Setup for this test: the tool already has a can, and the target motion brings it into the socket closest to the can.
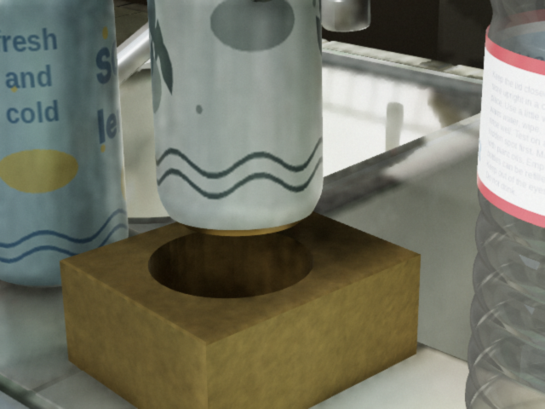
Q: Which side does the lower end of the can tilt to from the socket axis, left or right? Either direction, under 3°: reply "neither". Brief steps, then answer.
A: Lower end at (241, 218)
50 mm back along its center line: (236, 57)
If it were straight, that would be at (237, 60)
The difference has a component of 1.2 px left
At about 3.39 px/mm, that's 1.2 / 3.39 = 0.4 mm
Its top leans asin(0.4 / 50) = 0° that way
=> neither

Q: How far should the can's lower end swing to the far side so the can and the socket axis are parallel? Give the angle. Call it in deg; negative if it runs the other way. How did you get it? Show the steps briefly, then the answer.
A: If it were straight, the can would be seen about 67° from end-on
It's seen about 74° from end-on
Its top leans 74 - 67 = 7° to the far side, so its lower end points to the near side
=> 7

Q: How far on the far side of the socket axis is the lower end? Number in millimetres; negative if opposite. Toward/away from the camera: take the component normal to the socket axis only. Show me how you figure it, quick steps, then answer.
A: Lower end at (241, 218), socket at (231, 261)
Gap along the axis ≈ 13.2 mm
Pushed straight in, it lands at (242, 257)
Its miss has a component of 3.2 px to the far side
Scale that way ≈ 1.33 px/mm
Offset = 3.2 / 1.33 = 2.4 mm
=> 2.4

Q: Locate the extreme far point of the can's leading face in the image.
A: (240, 201)

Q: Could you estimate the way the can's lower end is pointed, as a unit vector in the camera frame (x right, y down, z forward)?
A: [0.02, 0.96, 0.26]
